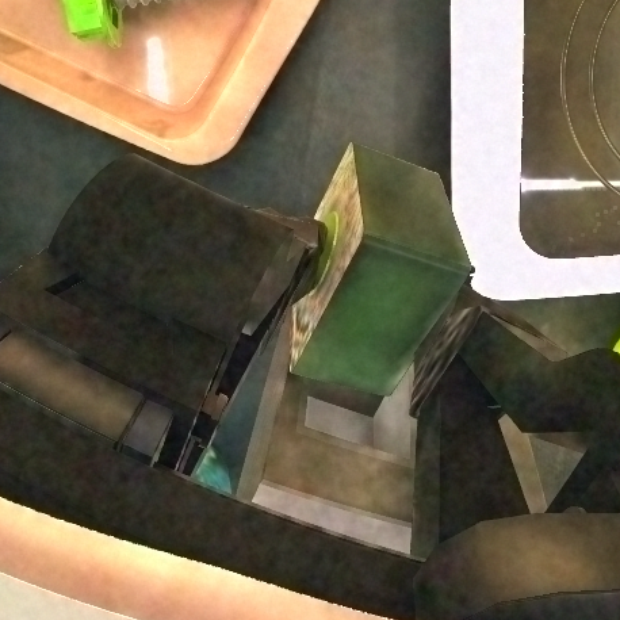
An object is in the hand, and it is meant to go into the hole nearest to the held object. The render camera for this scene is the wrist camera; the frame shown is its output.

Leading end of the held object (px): (335, 329)
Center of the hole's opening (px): (361, 387)
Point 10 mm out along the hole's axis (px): (378, 354)
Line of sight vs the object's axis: 52 degrees
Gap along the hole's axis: 0.008 m
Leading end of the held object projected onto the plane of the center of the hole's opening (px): (322, 356)
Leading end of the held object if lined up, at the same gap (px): (375, 360)
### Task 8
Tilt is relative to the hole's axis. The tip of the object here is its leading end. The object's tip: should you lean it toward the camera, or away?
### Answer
toward
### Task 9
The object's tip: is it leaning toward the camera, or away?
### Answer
away
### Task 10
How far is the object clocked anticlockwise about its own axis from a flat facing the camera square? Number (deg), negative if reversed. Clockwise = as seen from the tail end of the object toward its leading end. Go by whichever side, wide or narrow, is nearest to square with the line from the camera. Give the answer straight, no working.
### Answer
+21
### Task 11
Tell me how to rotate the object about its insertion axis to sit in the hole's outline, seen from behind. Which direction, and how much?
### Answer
Clockwise, 10 degrees
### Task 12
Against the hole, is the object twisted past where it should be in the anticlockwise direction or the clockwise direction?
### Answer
anticlockwise
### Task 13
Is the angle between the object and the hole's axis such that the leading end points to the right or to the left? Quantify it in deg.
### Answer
Left, 4 degrees
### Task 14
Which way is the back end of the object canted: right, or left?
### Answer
It's canted right.
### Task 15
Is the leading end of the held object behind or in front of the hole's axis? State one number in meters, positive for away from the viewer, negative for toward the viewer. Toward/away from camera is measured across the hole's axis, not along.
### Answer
+0.004
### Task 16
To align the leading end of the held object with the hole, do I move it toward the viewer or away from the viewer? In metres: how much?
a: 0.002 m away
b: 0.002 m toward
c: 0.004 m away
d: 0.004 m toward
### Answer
d
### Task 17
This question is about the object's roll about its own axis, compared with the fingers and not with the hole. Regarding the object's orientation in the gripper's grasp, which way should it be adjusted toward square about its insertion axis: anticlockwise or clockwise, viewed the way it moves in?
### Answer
Clockwise
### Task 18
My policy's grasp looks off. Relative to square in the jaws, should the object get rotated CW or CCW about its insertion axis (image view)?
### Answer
CW
